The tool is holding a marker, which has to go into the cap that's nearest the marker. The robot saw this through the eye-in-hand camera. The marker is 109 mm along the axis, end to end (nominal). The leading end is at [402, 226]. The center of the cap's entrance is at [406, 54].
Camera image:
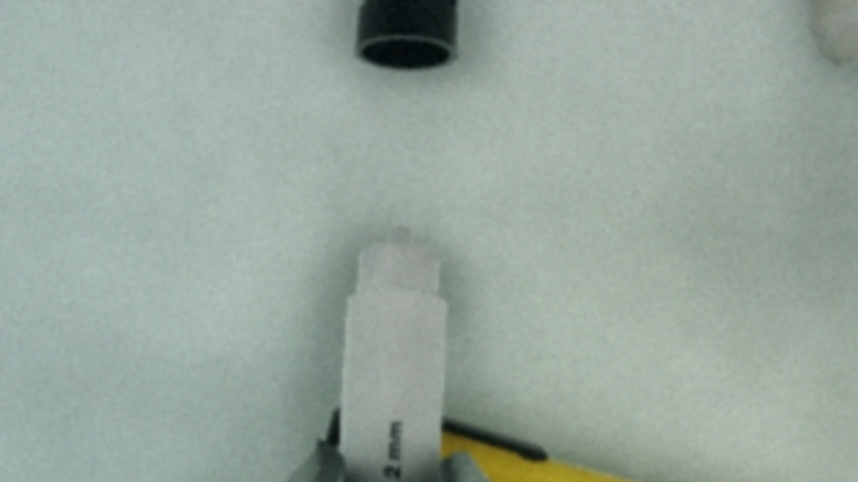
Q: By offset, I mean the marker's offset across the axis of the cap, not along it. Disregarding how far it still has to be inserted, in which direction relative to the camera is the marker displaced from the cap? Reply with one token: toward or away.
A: away
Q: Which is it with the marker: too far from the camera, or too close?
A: Too far from the camera, 4.6 mm.
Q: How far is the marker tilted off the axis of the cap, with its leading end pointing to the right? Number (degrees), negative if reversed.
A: 0
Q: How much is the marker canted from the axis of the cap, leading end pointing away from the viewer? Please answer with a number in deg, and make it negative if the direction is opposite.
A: +13
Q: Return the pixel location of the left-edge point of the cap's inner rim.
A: [361, 52]
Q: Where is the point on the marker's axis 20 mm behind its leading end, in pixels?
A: [396, 345]
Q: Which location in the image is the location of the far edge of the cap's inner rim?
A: [405, 68]
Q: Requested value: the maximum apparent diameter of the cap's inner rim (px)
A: 88
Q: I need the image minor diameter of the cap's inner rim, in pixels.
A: 29
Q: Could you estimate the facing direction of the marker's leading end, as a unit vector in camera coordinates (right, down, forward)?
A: [0.05, -0.97, 0.25]
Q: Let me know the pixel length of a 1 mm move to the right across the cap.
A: 6.3
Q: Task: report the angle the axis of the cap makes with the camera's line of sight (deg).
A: 71
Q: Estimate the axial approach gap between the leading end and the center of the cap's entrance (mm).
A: 26.7
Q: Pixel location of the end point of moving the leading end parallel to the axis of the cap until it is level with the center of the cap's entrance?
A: [408, 63]
